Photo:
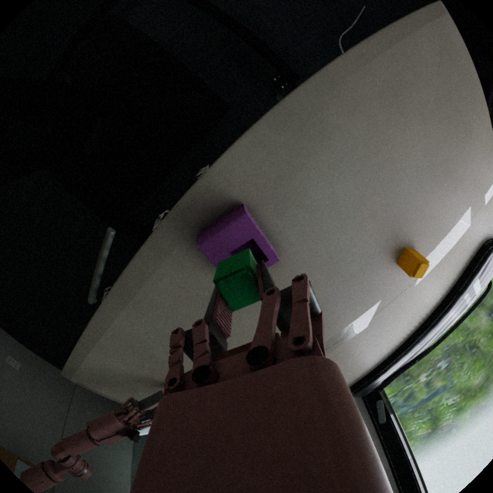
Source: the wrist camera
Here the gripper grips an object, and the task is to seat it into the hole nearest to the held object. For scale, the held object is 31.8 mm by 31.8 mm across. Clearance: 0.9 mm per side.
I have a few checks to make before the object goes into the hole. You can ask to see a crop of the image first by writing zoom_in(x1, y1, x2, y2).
zoom_in(180, 200, 310, 330)
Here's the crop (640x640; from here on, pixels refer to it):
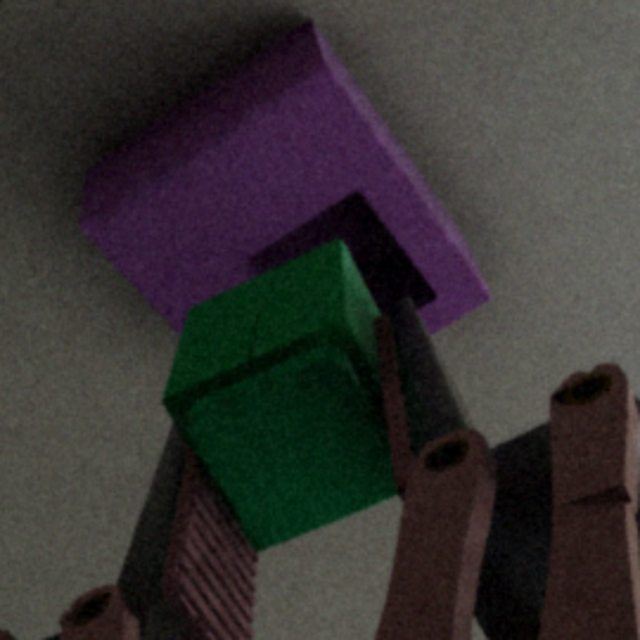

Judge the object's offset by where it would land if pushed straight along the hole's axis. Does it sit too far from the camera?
No.

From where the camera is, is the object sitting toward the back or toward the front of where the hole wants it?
front

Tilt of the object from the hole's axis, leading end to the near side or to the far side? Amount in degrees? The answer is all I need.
far side, 13.5°

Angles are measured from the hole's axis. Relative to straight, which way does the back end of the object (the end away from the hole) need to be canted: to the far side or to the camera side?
Far side

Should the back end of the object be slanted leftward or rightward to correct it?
It should be slanted rightward.

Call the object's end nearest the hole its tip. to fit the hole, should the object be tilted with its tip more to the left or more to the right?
left

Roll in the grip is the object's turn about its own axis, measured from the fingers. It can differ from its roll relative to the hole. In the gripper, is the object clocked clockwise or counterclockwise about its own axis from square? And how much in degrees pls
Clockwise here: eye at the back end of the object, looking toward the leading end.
clockwise, 1.3°

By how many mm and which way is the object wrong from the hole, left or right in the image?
9 mm left

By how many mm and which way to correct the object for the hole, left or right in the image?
9 mm right

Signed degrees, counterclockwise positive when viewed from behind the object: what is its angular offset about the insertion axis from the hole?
-7.6
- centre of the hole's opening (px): (333, 285)
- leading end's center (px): (301, 344)
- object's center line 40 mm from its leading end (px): (297, 447)
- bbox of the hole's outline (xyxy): [224, 189, 438, 372]
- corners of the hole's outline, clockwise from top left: (224, 273), (358, 189), (438, 297), (311, 372)
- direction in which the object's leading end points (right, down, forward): [0.00, -0.30, 0.95]
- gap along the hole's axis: 30 mm
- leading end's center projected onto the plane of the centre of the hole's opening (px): (287, 261)
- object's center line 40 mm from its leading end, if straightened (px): (327, 490)
